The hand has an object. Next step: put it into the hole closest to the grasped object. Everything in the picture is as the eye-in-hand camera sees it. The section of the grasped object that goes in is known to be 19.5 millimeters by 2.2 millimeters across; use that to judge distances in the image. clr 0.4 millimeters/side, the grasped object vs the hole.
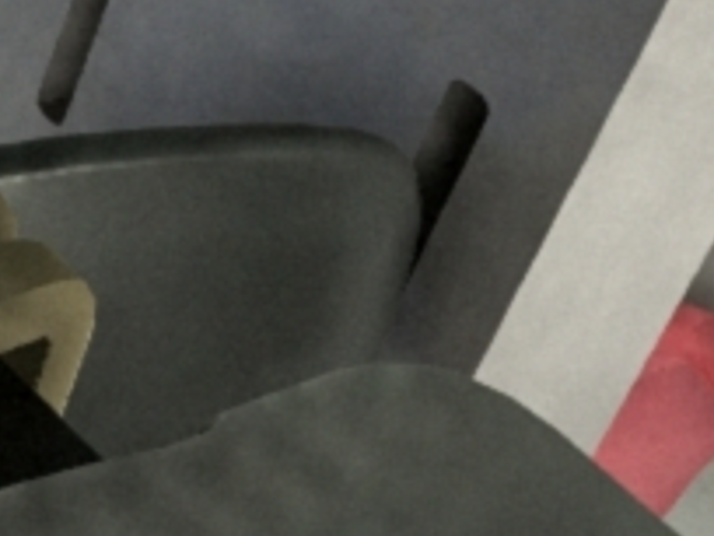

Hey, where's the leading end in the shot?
(393, 280)
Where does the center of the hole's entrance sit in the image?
(396, 250)
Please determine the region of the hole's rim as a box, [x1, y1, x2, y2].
[317, 79, 483, 409]
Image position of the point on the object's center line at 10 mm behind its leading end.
(257, 307)
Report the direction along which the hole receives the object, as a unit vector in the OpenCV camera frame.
[0.72, -0.09, 0.69]
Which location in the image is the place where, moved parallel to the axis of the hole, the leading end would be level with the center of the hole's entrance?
(411, 277)
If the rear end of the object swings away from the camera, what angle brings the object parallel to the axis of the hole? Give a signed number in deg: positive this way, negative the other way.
0.8
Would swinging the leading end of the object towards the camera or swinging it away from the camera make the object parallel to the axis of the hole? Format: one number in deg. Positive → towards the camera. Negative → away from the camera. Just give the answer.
0.8
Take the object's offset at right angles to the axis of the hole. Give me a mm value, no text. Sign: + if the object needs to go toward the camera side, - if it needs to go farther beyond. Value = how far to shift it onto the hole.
-0.7
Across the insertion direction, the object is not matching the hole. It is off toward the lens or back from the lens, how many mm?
Toward the lens, 0.7 mm.
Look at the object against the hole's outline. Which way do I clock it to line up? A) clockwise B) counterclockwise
A
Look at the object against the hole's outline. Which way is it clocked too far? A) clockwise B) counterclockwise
B
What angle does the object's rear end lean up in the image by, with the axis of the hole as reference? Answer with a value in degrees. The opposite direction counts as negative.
-0.4
